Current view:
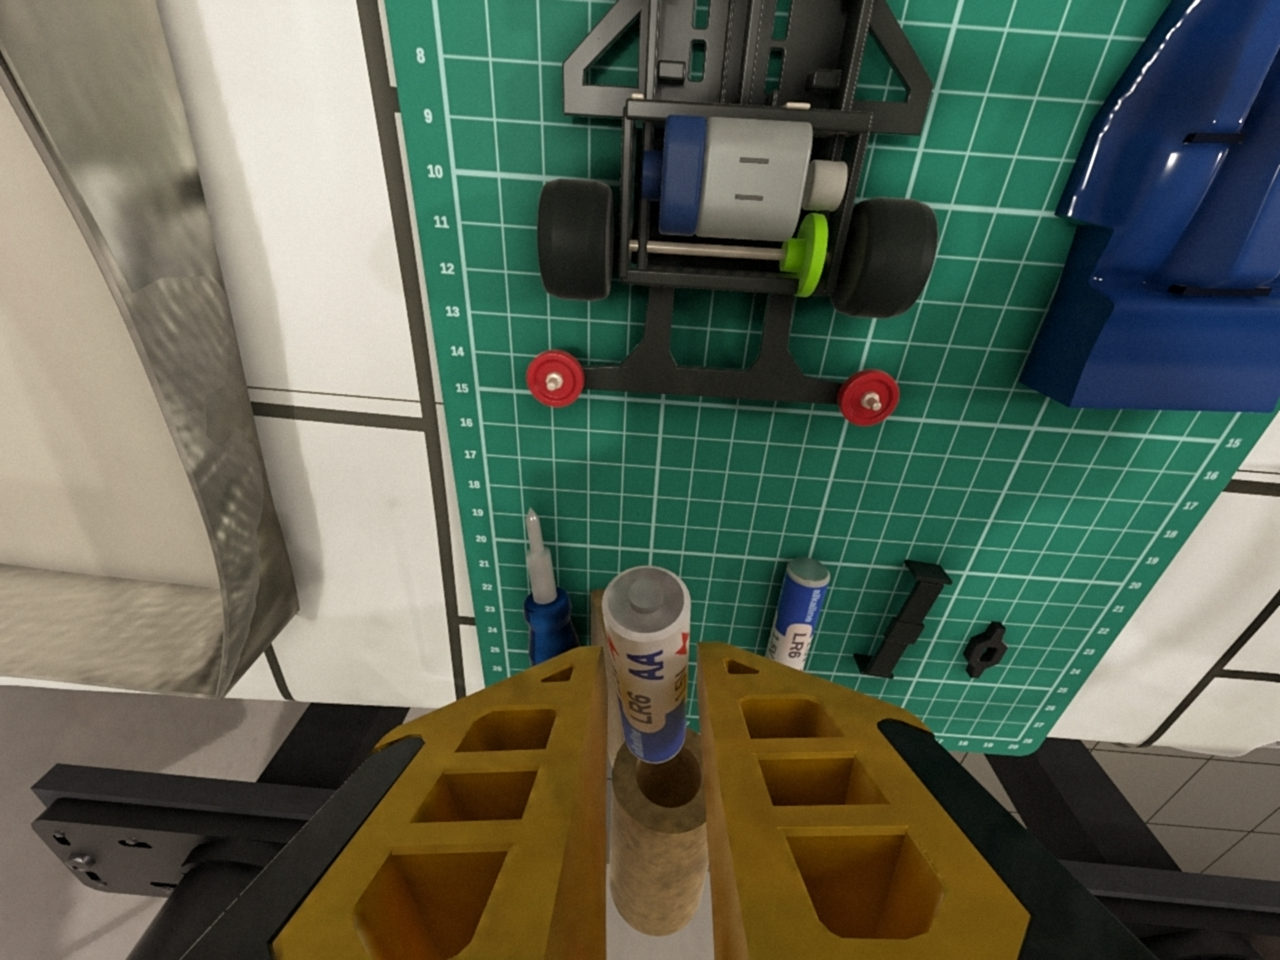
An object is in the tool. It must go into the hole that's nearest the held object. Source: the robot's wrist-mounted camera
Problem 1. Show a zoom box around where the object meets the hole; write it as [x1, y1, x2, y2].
[460, 460, 870, 870]
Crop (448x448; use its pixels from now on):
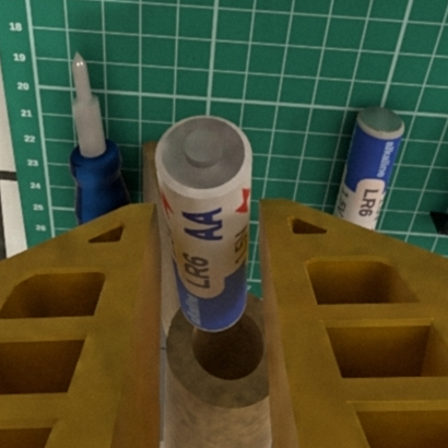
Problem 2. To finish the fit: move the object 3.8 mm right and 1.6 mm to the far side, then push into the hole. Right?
Not yet. Swing the object's rear end 3° right and 14° to the far side, pivoting on its leading end. Then make that move, and push it straight in.
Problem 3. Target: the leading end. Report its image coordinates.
(212, 297)
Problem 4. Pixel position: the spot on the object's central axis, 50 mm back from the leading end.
(202, 148)
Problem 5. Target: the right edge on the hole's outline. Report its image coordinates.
(264, 347)
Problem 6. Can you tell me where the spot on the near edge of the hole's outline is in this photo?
(224, 379)
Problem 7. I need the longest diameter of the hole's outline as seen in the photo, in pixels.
75 px
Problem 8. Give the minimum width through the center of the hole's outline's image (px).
69 px
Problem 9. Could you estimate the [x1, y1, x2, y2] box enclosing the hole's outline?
[191, 308, 263, 379]
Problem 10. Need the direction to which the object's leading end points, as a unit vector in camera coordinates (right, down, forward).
[0.05, 0.73, 0.68]
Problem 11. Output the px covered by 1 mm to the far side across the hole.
4.7
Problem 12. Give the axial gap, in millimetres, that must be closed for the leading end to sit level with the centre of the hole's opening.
16.2 mm
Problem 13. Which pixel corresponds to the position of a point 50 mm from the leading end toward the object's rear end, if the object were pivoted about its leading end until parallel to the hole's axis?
(232, 85)
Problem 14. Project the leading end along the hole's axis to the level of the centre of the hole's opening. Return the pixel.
(208, 346)
